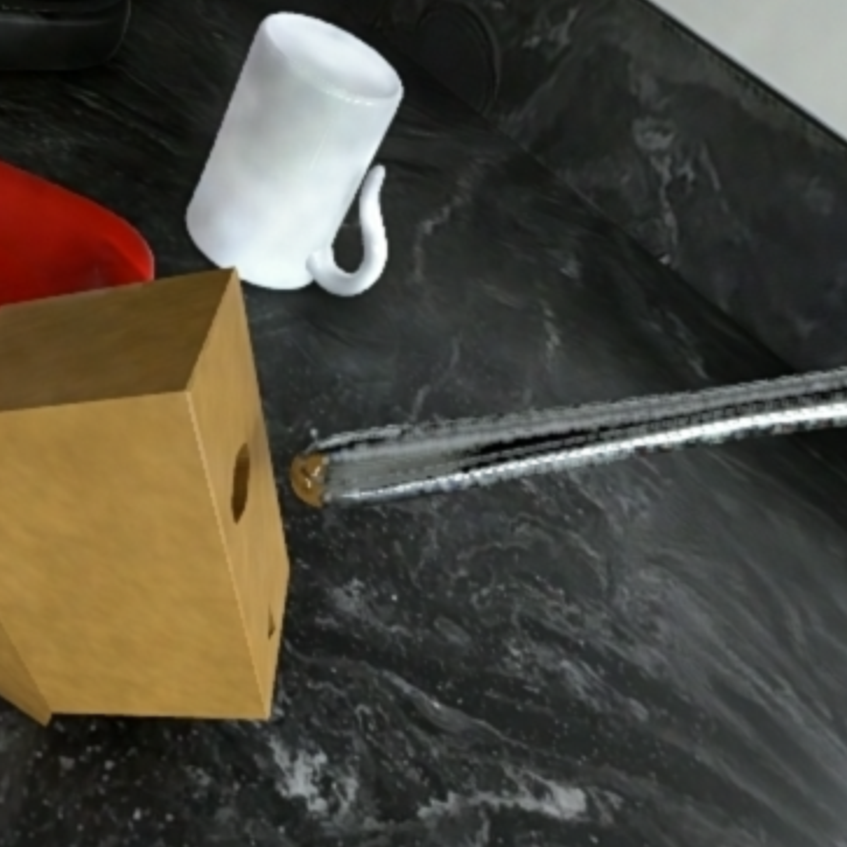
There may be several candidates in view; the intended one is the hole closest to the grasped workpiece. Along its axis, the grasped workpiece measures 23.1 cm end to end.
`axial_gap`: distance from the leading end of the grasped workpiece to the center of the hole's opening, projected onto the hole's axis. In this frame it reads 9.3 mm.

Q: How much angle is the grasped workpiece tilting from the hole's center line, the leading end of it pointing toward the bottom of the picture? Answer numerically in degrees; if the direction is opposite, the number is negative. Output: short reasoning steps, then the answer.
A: Leading end at (290, 477)
50 mm back along its center line: (546, 438)
If it were straight, that would be at (553, 458)
The difference has a component of 20.9 px toward the top of the picture
At about 5.24 px/mm, that's 20.9 / 5.24 = 4.0 mm
Its rear end leans asin(4.0 / 50) = 5° that way, so its leading end points toward the bottom of the picture
Final answer: 5

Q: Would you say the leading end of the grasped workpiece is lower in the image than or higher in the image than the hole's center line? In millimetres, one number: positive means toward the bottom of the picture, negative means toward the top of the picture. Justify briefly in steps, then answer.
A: Leading end at (290, 477), hole at (241, 481)
Gap along the axis ≈ 9.3 mm
Pushed straight in, it lands at (247, 480)
Its miss has a component of 0.5 px toward the top of the picture
Scale that way ≈ 4.77 px/mm
Offset = 0.5 / 4.77 = 0.1 mm
Final answer: -0.1

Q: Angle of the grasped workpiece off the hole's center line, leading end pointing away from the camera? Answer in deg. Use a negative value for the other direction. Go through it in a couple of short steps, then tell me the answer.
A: If it were straight, the grasped workpiece would be seen about 82° from end-on
It's seen about 87° from end-on
Its rear end leans 87 - 82 = 5° further from the camera, so its leading end points nearer to the camera
Final answer: -5

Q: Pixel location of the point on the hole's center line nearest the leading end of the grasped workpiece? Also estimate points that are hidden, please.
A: (286, 478)
